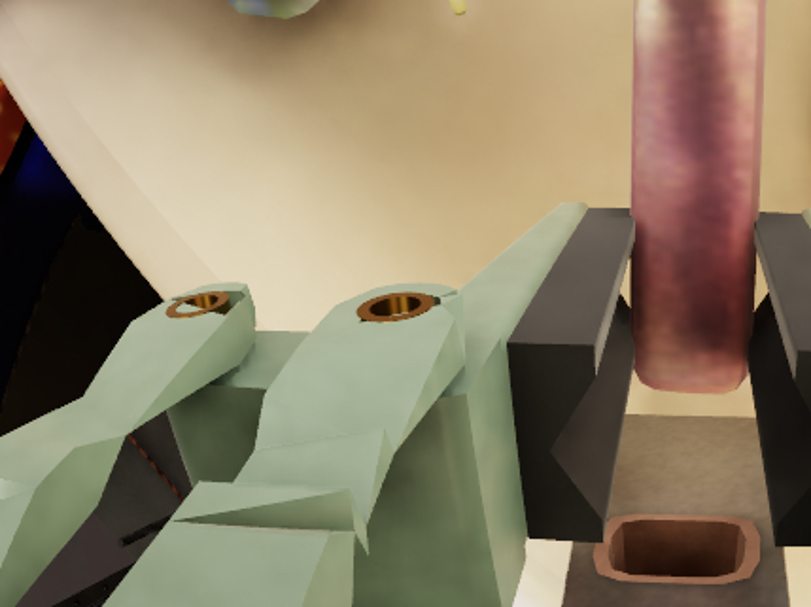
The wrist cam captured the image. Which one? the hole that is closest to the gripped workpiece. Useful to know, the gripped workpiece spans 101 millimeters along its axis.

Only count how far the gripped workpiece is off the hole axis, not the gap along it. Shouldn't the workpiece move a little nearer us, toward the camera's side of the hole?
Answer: Yes

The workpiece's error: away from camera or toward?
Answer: Away from the camera.

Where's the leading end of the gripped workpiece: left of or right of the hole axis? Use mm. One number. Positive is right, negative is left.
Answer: +1.8

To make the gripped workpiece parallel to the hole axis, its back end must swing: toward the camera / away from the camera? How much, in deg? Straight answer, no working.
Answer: Toward, 14 deg

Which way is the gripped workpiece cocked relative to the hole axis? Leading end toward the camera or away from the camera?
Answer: Toward
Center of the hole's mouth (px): (677, 547)
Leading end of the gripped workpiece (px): (693, 390)
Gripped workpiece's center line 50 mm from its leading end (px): (699, 57)
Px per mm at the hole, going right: 6.4
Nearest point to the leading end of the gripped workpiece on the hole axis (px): (679, 457)
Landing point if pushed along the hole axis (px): (690, 478)
